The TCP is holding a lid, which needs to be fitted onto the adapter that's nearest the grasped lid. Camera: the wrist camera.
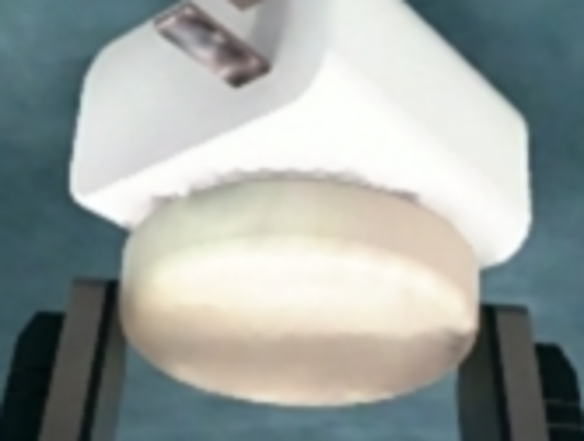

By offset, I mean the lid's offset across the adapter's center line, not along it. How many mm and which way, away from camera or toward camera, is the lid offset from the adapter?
9.0 mm away from the camera.

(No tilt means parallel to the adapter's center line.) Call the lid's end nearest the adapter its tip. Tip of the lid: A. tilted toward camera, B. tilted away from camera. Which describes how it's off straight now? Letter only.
B
